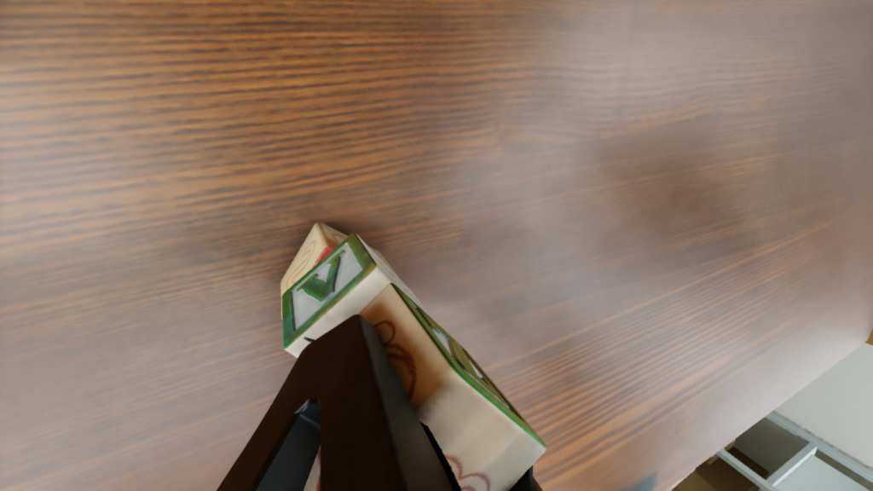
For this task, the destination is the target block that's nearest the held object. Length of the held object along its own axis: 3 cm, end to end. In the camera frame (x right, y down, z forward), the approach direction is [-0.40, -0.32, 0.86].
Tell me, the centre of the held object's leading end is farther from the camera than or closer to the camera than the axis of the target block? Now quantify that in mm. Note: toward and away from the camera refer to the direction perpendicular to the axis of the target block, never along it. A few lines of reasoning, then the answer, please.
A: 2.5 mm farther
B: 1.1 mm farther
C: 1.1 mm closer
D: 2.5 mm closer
Leading end at (383, 365), target block at (371, 341)
Gap along the axis ≈ 13.2 mm
Pushed straight on, it lands at (369, 333)
Its miss has a component of 7.8 px closer to the camera
Scale that way ≈ 3.15 px/mm
Offset = 7.8 / 3.15 = 2.5 mm
Answer: D

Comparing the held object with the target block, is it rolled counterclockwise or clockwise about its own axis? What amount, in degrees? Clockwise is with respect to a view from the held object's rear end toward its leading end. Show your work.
Across its leading end, its midline runs from (334, 415) to (431, 317)
Matched to the target block, that would run from (332, 414) to (432, 319)
So it's rolled about 2° counterclockwise
Answer: 2 degrees counterclockwise

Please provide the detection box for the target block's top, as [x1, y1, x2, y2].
[281, 265, 444, 407]

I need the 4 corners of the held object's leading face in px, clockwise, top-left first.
(279, 386), (389, 278), (465, 349), (379, 439)

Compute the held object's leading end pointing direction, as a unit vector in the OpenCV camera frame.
[-0.42, -0.32, 0.85]

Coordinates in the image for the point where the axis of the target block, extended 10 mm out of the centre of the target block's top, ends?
(381, 365)

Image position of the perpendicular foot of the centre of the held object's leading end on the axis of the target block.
(385, 374)
